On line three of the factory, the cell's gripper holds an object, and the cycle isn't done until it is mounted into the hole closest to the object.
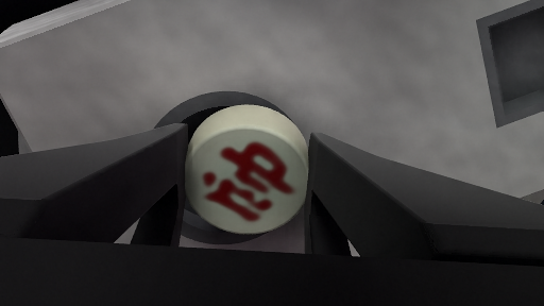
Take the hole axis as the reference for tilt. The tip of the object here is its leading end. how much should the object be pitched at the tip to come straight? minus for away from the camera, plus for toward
-5°
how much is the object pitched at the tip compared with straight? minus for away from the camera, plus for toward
+5°
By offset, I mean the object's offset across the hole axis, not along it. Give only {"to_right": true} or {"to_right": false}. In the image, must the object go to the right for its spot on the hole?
{"to_right": false}
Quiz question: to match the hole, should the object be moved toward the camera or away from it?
Away from it
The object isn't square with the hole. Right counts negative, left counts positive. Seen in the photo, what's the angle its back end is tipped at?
9°
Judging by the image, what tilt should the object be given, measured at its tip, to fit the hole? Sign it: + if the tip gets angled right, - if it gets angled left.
-9°
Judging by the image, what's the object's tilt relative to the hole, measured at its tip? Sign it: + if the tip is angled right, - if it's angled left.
9°
